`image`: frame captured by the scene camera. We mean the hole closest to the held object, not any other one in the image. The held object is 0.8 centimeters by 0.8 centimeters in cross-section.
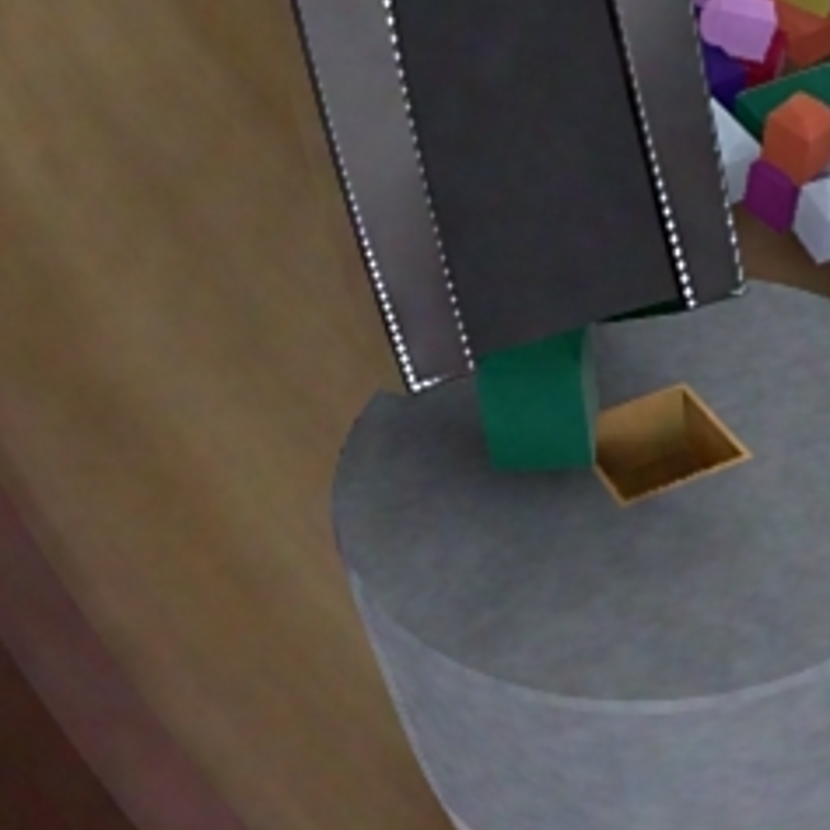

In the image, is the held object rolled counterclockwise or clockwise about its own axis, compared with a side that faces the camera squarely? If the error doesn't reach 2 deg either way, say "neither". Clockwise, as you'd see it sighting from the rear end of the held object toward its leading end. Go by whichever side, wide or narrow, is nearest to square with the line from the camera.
Clockwise
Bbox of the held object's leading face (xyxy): [493, 404, 598, 470]
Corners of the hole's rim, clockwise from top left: (569, 426), (682, 387), (744, 455), (625, 501)
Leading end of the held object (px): (547, 436)
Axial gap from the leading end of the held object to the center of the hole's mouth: 2.3 mm
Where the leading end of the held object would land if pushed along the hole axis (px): (550, 458)
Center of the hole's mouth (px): (655, 441)
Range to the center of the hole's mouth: 9.4 cm

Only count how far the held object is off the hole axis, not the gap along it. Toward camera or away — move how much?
0.7 mm away from the camera.

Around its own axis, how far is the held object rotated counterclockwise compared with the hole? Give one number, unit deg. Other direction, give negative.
-28

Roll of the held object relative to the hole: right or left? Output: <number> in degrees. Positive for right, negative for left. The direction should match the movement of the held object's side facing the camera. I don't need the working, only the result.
-28
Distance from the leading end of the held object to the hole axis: 8.7 mm
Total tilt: 1 deg
